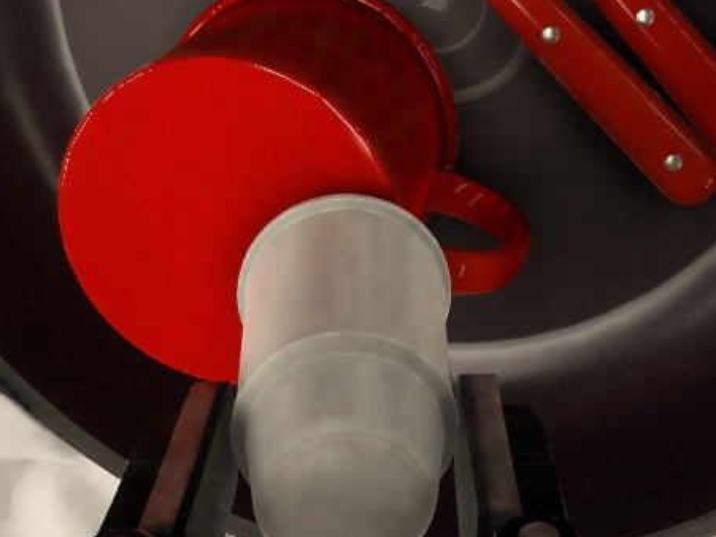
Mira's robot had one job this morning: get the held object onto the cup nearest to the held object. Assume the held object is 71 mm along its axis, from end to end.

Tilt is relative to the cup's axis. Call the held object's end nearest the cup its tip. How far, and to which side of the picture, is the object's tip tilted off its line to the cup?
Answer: 12° to the left
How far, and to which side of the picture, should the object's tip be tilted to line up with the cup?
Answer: 12° to the right
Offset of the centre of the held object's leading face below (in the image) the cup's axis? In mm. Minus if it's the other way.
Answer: +10.8
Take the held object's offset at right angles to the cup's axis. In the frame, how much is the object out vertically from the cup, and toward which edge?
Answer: 10.8 mm, toward the bottom edge
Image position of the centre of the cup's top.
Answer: [225, 230]
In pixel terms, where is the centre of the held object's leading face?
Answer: [345, 291]
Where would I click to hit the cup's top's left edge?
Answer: [56, 220]
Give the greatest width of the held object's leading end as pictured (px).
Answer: 212
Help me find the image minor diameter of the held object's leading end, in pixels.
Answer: 189
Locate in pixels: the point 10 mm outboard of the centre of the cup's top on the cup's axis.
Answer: [210, 248]
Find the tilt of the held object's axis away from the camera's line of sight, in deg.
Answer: 28
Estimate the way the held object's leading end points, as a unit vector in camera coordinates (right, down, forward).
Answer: [-0.08, -0.29, 0.95]
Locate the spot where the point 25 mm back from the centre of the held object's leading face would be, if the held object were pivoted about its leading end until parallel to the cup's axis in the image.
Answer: [317, 350]
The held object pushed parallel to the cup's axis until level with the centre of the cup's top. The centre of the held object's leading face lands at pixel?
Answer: [350, 280]
